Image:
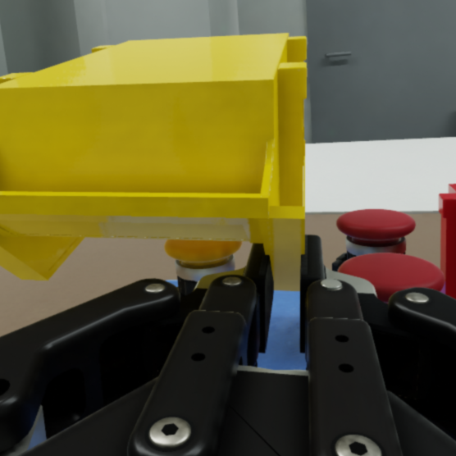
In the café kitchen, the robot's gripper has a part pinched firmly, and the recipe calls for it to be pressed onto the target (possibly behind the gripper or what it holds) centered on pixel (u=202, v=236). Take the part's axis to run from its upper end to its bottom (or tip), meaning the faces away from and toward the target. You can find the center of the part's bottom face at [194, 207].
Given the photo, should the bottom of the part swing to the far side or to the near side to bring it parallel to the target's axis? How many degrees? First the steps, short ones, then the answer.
If it were straight, the part would be seen about 76° from end-on
It's seen about 66° from end-on
Its upper end leans 76 - 66 = 10° to the near side, so its bottom points to the far side
Answer: 10 deg to the near side
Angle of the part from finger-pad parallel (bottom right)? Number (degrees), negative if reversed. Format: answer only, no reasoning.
0
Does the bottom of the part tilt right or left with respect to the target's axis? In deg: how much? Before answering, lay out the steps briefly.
Bottom at [194, 207]
50 mm back along its center line: [185, 109]
If it were straight, that would be at [185, 107]
The difference has a component of 0.7 px right
At about 2.11 px/mm, that's 0.7 / 2.11 = 0.3 mm
Its upper end leans asin(0.3 / 50) = 0° that way
Answer: 0 deg
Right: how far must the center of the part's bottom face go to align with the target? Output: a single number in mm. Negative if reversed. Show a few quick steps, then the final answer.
Bottom at [194, 207], target at [202, 236]
Gap along the axis ≈ 15.4 mm
Pushed straight on, it lands at [196, 236]
Its miss has a component of 5.7 px left
Scale that way ≈ 1.97 px/mm
Offset = 5.7 / 1.97 = 2.9 mm
Answer: +2.9
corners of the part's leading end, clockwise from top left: [134, 160], [305, 160], [304, 293], [19, 281]
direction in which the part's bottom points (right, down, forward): [0.06, 0.93, 0.36]
